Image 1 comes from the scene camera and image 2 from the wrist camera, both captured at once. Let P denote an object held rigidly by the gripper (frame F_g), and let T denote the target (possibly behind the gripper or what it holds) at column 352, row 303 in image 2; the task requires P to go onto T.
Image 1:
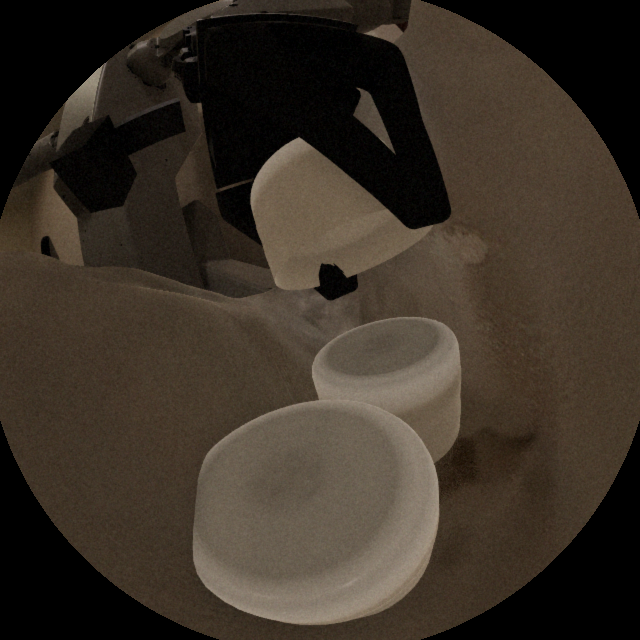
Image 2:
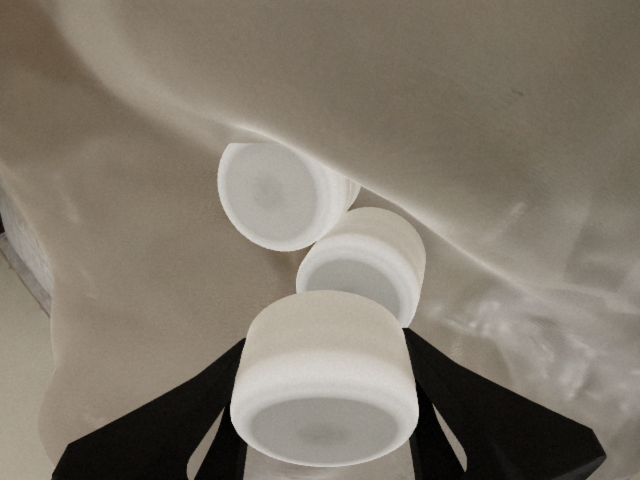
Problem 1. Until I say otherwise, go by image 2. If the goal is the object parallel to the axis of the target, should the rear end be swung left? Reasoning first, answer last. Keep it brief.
Leading end at [325, 353]
30 mm back along its center line: [324, 431]
If it were straight, that would be at [288, 424]
The difference has a component of 34.3 px right
At about 3.62 px/mm, that's 34.3 / 3.62 = 9.5 mm
Its rear end leans asin(9.5 / 30) = 18° that way, so its leading end points left
So: Yes

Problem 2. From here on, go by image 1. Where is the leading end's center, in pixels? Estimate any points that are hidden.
[357, 255]

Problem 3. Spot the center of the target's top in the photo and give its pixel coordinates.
[380, 341]

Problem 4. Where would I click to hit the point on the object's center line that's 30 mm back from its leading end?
[322, 183]

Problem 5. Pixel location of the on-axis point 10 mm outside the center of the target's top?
[374, 314]

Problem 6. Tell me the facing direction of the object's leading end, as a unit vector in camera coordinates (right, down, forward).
[0.36, 0.93, -0.07]

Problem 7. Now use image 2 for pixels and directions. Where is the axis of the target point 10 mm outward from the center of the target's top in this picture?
[345, 318]

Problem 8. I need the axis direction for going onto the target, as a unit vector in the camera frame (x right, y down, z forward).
[0.35, -0.43, 0.83]

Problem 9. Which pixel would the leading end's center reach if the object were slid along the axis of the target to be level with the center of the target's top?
[350, 301]

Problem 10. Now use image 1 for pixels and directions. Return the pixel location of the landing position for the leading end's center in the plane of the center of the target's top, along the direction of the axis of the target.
[380, 342]
